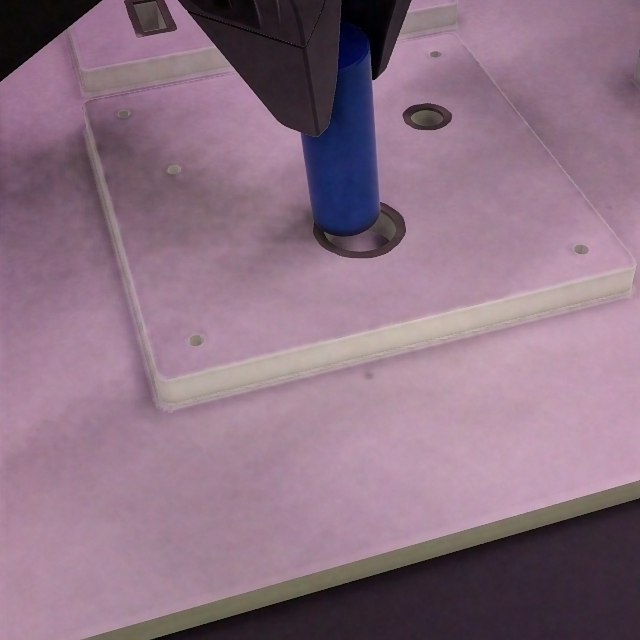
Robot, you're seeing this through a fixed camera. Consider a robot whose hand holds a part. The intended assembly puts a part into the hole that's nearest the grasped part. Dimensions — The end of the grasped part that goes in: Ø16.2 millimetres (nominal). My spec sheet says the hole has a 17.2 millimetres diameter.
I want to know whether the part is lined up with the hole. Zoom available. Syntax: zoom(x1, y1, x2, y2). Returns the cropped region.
zoom(240, 0, 490, 250)
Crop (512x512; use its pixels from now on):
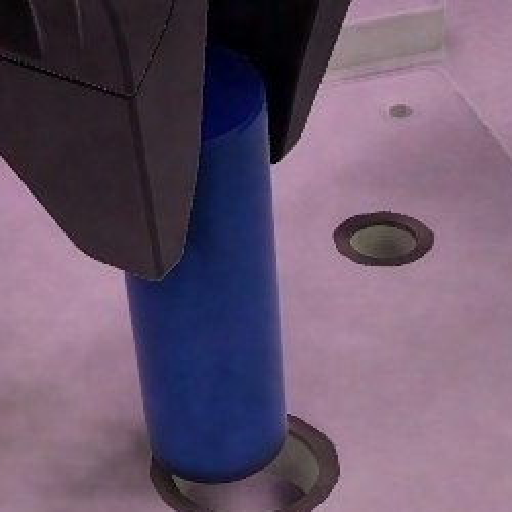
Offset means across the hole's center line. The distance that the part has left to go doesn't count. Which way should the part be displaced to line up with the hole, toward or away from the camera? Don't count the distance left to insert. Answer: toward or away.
toward
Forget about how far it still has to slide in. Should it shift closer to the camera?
Yes
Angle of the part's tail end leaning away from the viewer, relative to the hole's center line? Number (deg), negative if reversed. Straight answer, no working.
-10
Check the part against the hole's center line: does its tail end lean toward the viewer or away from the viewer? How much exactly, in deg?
10° toward
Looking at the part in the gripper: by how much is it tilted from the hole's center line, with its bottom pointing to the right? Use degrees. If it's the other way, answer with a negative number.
4
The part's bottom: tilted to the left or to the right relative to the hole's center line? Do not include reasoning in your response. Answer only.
Right
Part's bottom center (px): (217, 433)
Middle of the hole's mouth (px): (245, 466)
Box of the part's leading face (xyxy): [148, 381, 287, 487]
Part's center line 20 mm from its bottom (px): (203, 310)
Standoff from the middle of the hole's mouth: 3.1 mm
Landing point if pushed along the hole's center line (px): (218, 454)
